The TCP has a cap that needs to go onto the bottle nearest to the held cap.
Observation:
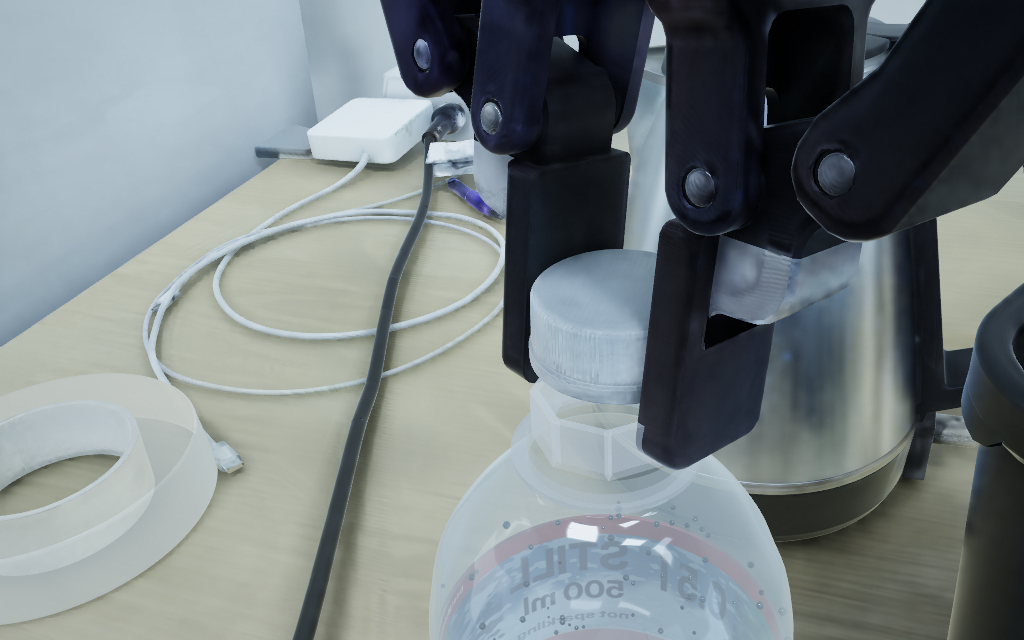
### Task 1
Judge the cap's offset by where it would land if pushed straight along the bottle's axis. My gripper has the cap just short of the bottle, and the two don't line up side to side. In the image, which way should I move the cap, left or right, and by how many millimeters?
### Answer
Left, 2.2 mm
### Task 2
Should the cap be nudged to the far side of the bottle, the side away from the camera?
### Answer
No
